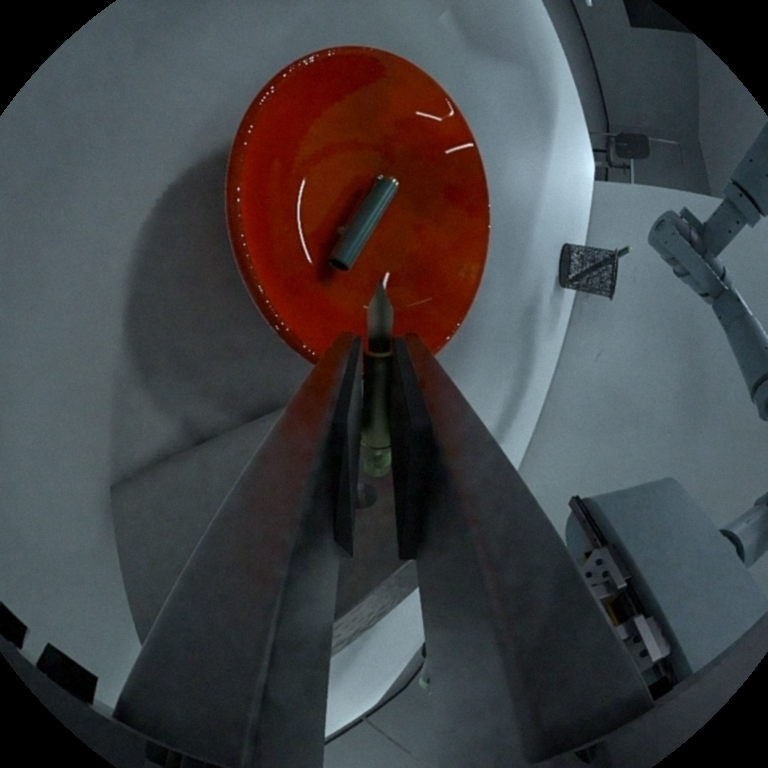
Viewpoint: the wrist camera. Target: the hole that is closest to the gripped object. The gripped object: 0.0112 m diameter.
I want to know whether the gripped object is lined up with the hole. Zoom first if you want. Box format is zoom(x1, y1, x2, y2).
zoom(240, 360, 450, 570)
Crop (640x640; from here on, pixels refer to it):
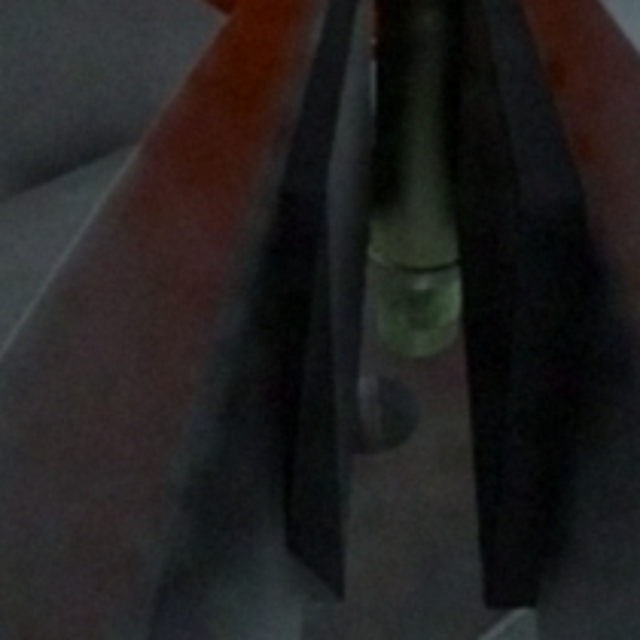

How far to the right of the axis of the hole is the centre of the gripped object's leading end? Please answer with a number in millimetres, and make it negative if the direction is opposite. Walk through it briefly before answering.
Leading end at (417, 332), hole at (367, 414)
Gap along the axis ≈ 7.7 mm
Pushed straight in, it lands at (421, 382)
Its miss has a component of 57.3 px to the right
Scale that way ≈ 9.0 px/mm
Offset = 57.3 / 9.0 = 6.4 mm
Answer: 6.4

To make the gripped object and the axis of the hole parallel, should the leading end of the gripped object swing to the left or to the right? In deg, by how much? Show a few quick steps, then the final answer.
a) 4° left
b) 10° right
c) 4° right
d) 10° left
Leading end at (417, 332)
30 mm back along its center line: (422, 85)
If it were straight, that would be at (399, 87)
The difference has a component of 23.0 px to the right
At about 10.87 px/mm, that's 23.0 / 10.87 = 2.1 mm
Its tail end leans asin(2.1 / 30) = 4° that way, so its leading end points to the left
Answer: c

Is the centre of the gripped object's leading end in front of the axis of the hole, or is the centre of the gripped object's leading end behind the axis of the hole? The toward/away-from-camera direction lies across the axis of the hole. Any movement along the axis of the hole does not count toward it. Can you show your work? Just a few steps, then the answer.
Leading end at (417, 332), hole at (367, 414)
Gap along the axis ≈ 7.7 mm
Pushed straight in, it lands at (421, 382)
Its miss has a component of 26.6 px away from the viewer
Scale that way ≈ 6.31 px/mm
Offset = 26.6 / 6.31 = 4.2 mm
Answer: Behind

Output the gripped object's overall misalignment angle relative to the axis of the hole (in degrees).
4
